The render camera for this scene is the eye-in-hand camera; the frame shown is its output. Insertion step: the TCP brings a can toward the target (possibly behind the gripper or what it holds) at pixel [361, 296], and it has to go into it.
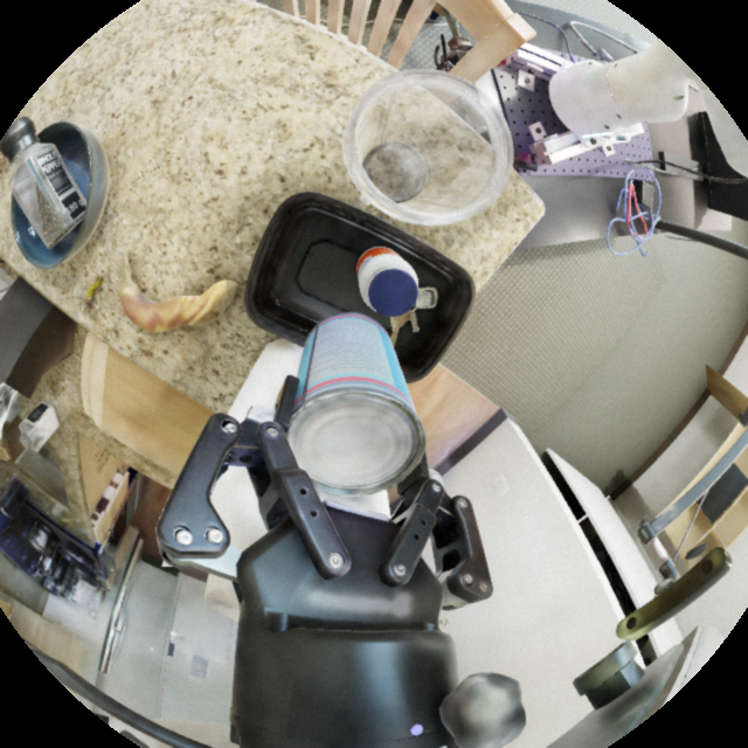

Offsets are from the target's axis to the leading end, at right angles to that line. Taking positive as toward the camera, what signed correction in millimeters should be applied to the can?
+26.0 mm
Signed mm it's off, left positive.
16.5 mm
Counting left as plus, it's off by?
16.5 mm
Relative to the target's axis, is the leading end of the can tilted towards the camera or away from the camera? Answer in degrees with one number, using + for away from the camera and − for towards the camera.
1
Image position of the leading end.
(348, 353)
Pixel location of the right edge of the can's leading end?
(391, 349)
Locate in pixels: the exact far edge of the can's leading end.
(352, 390)
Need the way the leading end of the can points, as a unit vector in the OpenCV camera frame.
[-0.09, -0.50, 0.86]
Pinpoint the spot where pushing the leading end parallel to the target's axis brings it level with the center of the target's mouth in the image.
(347, 322)
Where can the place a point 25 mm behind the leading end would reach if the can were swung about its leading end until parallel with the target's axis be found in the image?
(348, 368)
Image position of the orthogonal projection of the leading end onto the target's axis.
(366, 321)
